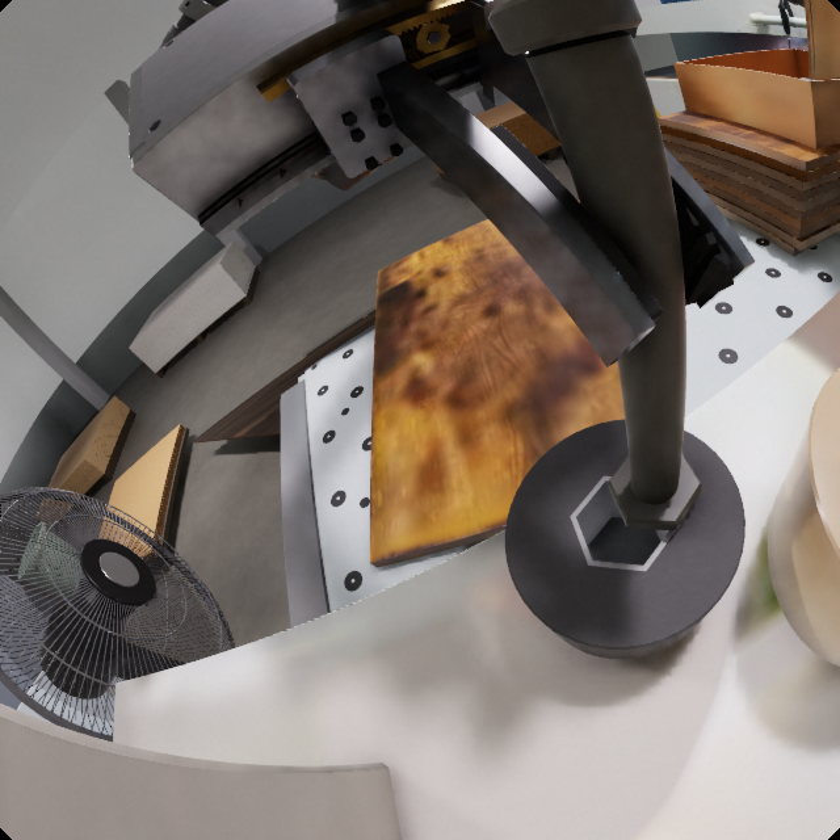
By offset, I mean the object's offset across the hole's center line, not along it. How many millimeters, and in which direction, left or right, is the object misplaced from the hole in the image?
11.0 mm, right
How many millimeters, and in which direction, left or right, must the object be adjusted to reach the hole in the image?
11.0 mm, left
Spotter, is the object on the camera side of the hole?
No
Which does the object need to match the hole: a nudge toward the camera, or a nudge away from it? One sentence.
It needs a nudge toward the camera.
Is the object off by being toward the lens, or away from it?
Away from the lens, 10.3 mm.
